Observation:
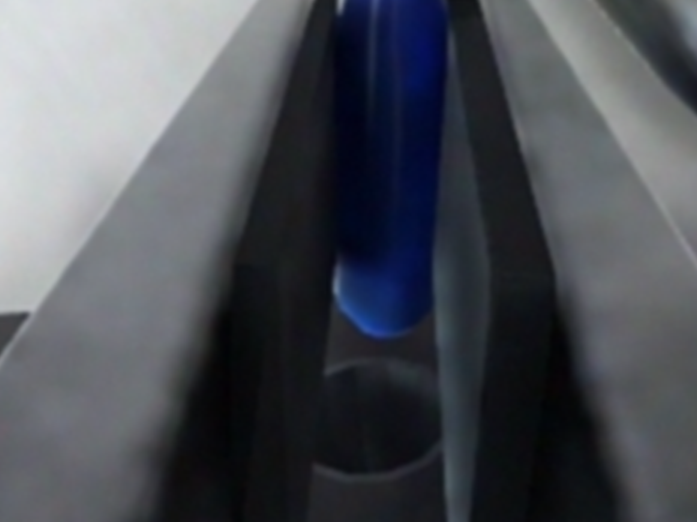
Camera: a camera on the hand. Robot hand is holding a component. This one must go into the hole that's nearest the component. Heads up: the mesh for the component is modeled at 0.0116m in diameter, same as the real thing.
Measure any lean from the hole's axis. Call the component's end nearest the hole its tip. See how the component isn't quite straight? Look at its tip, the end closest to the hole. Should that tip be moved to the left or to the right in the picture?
Right
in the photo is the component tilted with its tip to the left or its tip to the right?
left
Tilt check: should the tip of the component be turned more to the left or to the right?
right
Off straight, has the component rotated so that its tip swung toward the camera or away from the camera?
Away from the camera
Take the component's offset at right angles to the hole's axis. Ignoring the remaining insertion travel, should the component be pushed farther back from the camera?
No.
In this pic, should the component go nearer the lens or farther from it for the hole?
Nearer
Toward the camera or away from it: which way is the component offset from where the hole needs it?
Away
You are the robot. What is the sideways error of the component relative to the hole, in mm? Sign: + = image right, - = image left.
+2.9 mm
